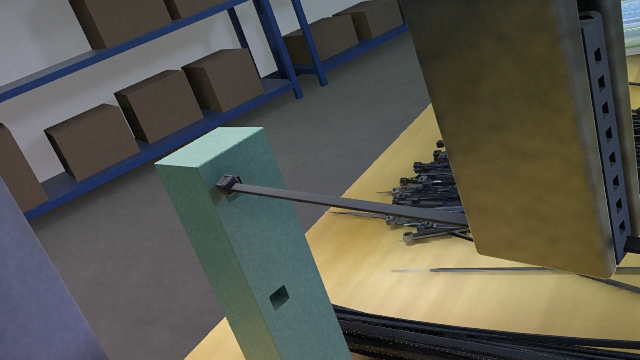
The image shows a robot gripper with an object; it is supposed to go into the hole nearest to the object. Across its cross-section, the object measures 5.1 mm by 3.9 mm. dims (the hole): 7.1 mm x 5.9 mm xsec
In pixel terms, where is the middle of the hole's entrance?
(233, 189)
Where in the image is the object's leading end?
(222, 184)
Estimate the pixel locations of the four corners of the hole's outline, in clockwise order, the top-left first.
(221, 186), (238, 175), (245, 192), (228, 203)
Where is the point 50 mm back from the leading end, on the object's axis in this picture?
(339, 200)
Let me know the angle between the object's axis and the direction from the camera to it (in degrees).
33°
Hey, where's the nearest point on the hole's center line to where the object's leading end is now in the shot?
(234, 189)
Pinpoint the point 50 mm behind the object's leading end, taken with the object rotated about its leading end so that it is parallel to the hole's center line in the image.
(341, 197)
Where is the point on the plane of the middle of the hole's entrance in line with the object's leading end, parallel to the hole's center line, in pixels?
(221, 184)
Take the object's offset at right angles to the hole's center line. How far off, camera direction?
5 mm too close to the camera.
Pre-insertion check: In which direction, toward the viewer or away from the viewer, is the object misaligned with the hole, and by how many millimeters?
Toward the viewer, 5 mm
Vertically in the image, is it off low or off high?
High
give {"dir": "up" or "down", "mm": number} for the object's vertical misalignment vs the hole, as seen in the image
{"dir": "up", "mm": 1}
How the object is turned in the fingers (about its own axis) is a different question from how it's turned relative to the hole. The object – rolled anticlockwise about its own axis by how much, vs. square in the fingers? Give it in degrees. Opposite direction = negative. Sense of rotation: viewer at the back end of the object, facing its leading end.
+16
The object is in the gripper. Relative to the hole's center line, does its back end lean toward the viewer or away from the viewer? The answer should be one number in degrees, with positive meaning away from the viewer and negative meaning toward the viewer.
-1
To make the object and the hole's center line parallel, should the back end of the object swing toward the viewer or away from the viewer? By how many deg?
away, 1°
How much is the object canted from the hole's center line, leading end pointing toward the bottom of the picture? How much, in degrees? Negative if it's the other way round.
-1
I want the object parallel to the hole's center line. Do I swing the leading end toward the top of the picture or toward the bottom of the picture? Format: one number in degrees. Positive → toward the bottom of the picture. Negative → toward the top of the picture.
+1
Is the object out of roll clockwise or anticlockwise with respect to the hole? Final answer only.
anticlockwise
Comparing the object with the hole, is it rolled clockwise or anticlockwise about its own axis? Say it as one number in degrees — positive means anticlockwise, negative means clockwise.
+16
